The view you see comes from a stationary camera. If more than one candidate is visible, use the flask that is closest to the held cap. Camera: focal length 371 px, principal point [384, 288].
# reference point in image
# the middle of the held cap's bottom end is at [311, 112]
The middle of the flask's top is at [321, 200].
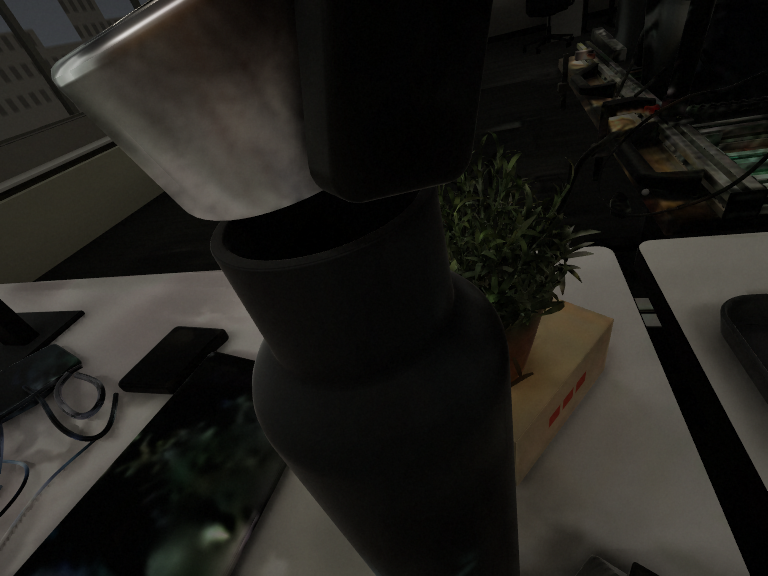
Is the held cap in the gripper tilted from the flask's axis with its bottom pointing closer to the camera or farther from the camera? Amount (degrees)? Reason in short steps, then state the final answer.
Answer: If it were straight, the held cap would be seen about 80° from end-on
It's seen about 72° from end-on
Its top leans 80 - 72 = 8° closer to the camera, so its bottom points farther from the camera
Final answer: 8° farther
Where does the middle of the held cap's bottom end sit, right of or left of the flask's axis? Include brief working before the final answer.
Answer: Bottom at [311, 112], flask at [321, 200]
Gap along the axis ≈ 16.7 mm
Pushed straight on, it lands at [338, 196]
Its miss has a component of 18.0 px right
Scale that way ≈ 4.79 px/mm
Offset = 18.0 / 4.79 = 3.8 mm
Final answer: right
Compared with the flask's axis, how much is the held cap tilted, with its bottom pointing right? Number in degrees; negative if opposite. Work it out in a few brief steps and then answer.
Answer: Bottom at [311, 112]
10 mm back along its center line: [278, 55]
If it were straight, that would be at [290, 49]
The difference has a component of 12.8 px left
At about 6.1 px/mm, that's 12.8 / 6.1 = 2.1 mm
Its top leans asin(2.1 / 10) = 12° that way, so its bottom points right
Final answer: 12
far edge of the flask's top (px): [311, 167]
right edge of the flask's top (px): [429, 165]
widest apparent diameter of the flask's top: 237 px
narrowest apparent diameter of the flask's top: 91 px
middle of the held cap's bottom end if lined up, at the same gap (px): [291, 118]
